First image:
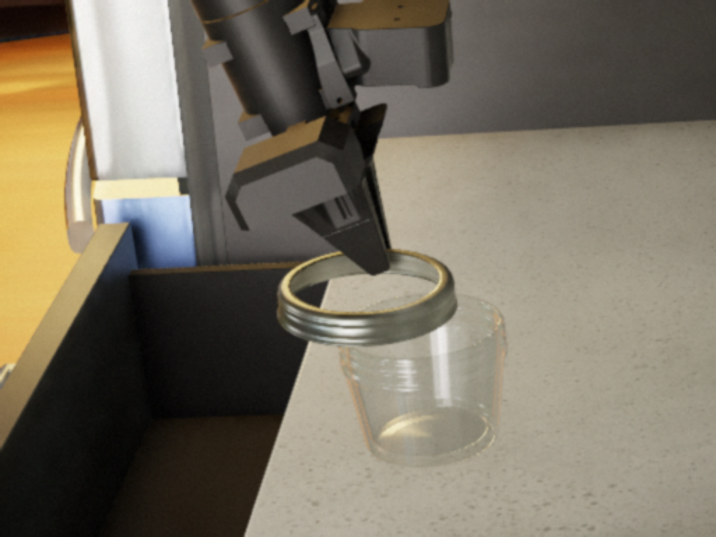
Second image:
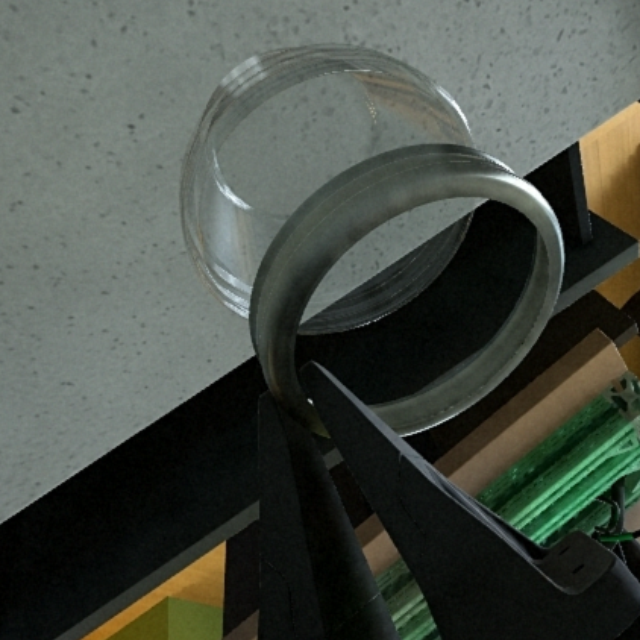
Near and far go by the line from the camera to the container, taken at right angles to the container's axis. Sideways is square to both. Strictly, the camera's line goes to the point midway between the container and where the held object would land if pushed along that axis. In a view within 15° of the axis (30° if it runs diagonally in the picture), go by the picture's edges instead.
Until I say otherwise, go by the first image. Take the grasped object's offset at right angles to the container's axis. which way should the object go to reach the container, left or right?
right
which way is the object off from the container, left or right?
left
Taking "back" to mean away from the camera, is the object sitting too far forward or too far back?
too far back
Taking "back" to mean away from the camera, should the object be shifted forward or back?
forward
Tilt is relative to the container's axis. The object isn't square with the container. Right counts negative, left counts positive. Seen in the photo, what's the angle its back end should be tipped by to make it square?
2.1°
